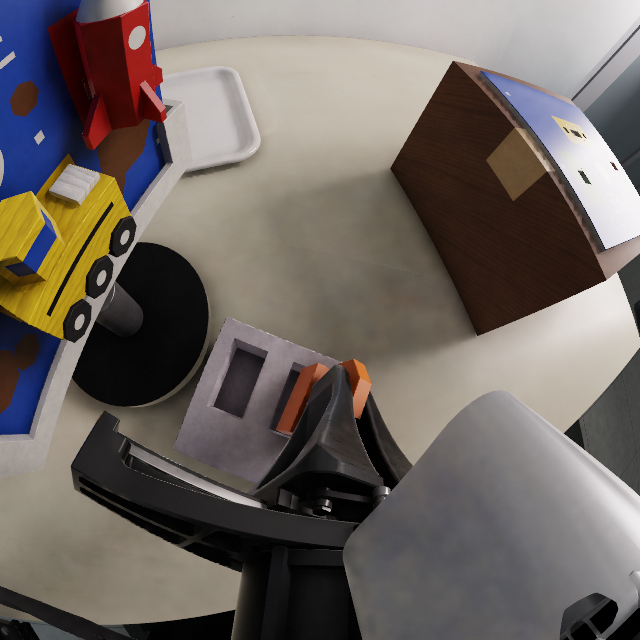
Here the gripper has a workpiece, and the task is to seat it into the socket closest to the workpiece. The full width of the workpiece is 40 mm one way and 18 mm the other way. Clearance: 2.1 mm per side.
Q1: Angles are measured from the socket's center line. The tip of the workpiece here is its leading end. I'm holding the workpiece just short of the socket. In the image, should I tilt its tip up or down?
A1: Up
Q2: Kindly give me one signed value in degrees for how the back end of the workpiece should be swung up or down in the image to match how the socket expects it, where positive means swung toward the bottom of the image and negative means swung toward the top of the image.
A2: +1.6°
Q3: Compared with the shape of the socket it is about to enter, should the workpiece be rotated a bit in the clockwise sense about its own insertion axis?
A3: No
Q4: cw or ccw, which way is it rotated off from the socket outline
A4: cw
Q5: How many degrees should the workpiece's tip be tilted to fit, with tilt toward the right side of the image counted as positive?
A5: 15.9°
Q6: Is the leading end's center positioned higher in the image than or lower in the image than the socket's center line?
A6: lower
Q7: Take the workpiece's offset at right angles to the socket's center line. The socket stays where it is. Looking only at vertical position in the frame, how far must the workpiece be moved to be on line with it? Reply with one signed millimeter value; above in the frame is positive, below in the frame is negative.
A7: +1.6 mm
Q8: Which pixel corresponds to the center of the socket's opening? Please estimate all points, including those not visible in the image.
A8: (298,402)
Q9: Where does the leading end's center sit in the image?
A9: (302,404)
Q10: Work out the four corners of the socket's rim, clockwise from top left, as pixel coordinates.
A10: (293,361), (327,374), (303,443), (267,430)
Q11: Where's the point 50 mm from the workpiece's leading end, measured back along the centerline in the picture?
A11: (348,399)
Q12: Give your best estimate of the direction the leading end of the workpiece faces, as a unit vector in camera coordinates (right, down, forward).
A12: [-0.46, 0.28, 0.85]
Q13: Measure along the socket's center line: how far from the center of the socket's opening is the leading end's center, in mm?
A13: Unclear when looking along the axis: roughly 0 to 15 mm. A look from the side would help.
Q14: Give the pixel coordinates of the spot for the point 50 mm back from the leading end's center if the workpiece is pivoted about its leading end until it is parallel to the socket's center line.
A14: (319,402)
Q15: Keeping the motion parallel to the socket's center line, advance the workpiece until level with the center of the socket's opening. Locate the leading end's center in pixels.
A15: (301,405)
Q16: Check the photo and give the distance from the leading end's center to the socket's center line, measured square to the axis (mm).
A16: 2.4 mm
